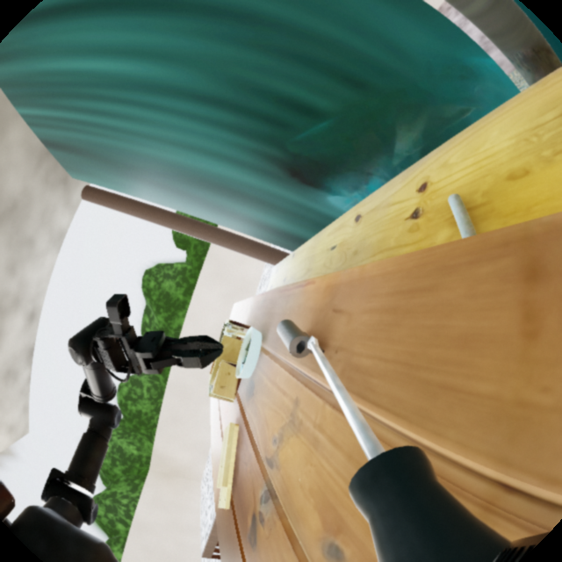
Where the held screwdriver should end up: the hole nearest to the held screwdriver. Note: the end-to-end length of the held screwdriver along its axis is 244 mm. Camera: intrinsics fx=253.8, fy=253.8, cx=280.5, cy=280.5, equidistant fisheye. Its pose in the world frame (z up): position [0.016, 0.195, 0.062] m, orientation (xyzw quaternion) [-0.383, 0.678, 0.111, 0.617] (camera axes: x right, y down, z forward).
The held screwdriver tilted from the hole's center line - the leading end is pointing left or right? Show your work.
Leading end at (310,339)
50 mm back along its center line: (322,360)
If it were straight, that would be at (333,363)
The difference has a component of 11.3 px left
At about 1.48 px/mm, that's 11.3 / 1.48 = 7.6 mm
Its back end leans asin(7.6 / 50) = 9° that way, so its leading end points right
Final answer: Right
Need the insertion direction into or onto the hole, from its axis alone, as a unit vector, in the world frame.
[0.78, 0.62, 0.00]
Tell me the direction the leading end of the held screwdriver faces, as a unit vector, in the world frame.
[0.78, 0.61, -0.16]
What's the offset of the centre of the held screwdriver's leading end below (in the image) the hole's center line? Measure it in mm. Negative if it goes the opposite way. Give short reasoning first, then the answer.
Leading end at (310,339), hole at (300,347)
Gap along the axis ≈ 0.3 mm
Pushed straight in, it lands at (310,339)
Its miss has a component of 7.0 px up in the image
Scale that way ≈ 1.15 px/mm
Offset = 7.0 / 1.15 = 6.1 mm
Final answer: -6.1
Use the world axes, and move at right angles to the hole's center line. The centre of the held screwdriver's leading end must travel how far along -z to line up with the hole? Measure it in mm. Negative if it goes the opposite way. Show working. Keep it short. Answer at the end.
Move right ≈ -7.6 mm, along [0.21, -0.27, -0.94]
Move down in the image ≈ 6.1 mm, along [-0.58, 0.74, -0.34]
z: -7.6 × -0.94 + 6.1 × -0.34 = 5.1 mm
Final answer: -5.1
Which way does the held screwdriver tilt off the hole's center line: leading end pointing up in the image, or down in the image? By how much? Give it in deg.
Down, 3 degrees
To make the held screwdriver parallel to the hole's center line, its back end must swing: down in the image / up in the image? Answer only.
Down
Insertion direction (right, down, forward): [-0.19, -0.09, 0.98]
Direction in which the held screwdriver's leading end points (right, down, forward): [-0.04, -0.04, 1.00]
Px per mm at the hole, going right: 1.2
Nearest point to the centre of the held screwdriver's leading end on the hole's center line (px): (300,347)
